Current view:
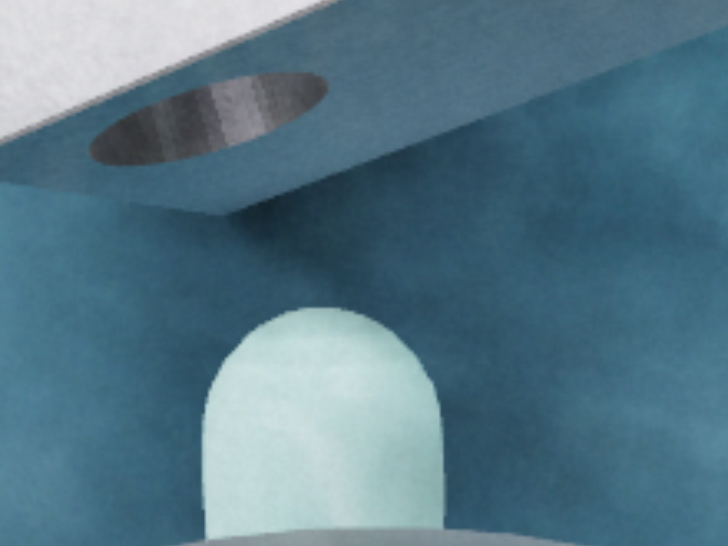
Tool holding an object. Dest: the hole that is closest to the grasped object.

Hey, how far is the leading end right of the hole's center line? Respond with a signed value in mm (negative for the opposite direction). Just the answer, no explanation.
7
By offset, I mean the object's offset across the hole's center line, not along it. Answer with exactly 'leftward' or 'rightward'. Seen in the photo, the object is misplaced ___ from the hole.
rightward
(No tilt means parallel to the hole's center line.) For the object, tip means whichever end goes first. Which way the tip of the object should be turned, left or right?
It should be turned to the left.
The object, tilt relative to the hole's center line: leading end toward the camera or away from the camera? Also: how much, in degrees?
toward, 7 degrees
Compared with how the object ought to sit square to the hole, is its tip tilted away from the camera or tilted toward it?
Toward it
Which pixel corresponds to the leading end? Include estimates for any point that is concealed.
x=319, y=307
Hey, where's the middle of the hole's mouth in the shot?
x=210, y=122
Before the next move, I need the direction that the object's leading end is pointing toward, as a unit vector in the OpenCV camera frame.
[-0.02, -1.00, 0.08]
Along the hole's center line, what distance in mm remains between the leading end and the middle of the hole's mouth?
29 mm
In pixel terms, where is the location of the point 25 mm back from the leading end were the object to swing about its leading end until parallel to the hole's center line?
x=376, y=489
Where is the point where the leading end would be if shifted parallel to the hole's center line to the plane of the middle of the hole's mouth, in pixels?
x=258, y=112
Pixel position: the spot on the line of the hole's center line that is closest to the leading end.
x=270, y=321
